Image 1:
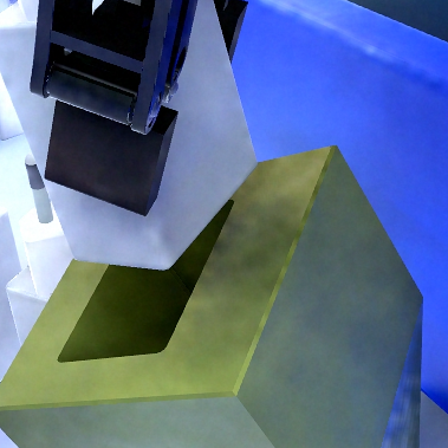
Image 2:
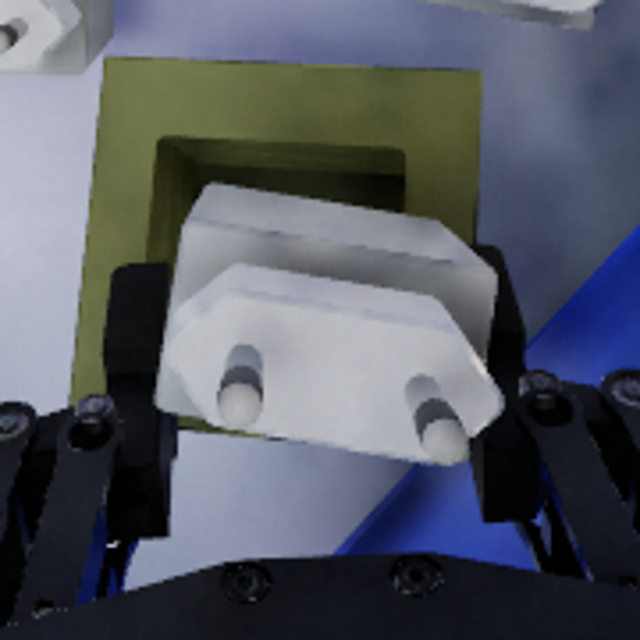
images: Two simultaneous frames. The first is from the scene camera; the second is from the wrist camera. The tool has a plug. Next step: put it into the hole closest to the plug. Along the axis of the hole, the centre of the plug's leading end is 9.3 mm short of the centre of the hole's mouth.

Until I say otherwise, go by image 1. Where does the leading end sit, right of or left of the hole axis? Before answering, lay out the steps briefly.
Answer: Leading end at x=168, y=212, hole at x=147, y=279
Gap along the axis ≈ 9.3 mm
Pushed straight in, it lands at x=192, y=245
Its miss has a component of 55.8 px right
Scale that way ≈ 4.99 px/mm
Offset = 55.8 / 4.99 = 11.2 mm
So: right
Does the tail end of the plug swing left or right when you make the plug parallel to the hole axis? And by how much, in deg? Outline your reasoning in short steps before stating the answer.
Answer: Leading end at x=168, y=212
10 mm back along its center line: x=154, y=169
If it were straight, that would be at x=142, y=174
The difference has a component of 13.2 px right
At about 5.22 px/mm, that's 13.2 / 5.22 = 2.5 mm
Its tail end leans asin(2.5 / 10) = 14° that way, so its leading end points left
So: left, 14°
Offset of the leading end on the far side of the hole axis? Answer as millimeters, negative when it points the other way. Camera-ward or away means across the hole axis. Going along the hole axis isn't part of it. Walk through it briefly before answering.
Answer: Leading end at x=168, y=212, hole at x=147, y=279
Gap along the axis ≈ 9.3 mm
Pushed straight in, it lands at x=192, y=245
Its miss has a component of 0.3 px away from the camera
Scale that way ≈ 2.54 px/mm
Offset = 0.3 / 2.54 = 0.1 mm
So: 0.1
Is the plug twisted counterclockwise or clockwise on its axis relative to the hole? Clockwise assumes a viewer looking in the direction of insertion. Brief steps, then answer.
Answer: Across its leading end, its midline runs from x=122, y=209 to x=217, y=216
Matched to the hole, that would run from x=120, y=212 to x=220, y=212
So it's rolled about 6° clockwise
So: clockwise
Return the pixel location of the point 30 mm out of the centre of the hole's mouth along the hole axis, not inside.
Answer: x=64, y=168
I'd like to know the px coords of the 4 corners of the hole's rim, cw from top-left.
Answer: x=134, y=218, x=236, y=198, x=163, y=352, x=54, y=363
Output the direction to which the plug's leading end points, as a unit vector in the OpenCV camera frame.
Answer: [0.28, 0.81, 0.51]
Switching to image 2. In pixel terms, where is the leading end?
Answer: x=312, y=274
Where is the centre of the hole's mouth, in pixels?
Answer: x=273, y=225
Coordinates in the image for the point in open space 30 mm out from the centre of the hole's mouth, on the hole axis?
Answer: x=243, y=204
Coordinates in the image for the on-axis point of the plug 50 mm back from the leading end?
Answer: x=326, y=343
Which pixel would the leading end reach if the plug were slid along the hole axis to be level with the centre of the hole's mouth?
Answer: x=319, y=277
